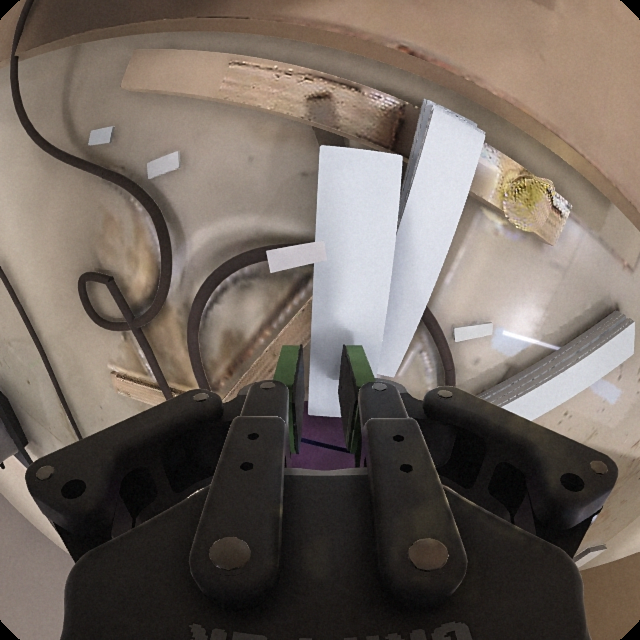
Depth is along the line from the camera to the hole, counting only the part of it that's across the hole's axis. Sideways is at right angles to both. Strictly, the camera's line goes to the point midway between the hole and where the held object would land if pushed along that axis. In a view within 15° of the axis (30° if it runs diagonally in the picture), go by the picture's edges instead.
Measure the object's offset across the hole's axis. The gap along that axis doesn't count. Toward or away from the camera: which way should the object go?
Toward the camera
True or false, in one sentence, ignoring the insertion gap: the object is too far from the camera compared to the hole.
True, it is too far from the camera.
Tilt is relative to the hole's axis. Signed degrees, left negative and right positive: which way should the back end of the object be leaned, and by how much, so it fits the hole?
+16°
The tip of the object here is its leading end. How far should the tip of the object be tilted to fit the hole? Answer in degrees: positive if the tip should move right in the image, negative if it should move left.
-16°
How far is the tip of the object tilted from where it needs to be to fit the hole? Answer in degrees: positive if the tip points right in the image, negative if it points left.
+16°
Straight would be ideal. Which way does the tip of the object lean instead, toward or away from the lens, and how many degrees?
Toward the lens, 6°
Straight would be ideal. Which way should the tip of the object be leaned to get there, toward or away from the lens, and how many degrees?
Away from the lens, 6°
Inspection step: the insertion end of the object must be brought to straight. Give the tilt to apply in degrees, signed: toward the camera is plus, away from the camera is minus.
-6°
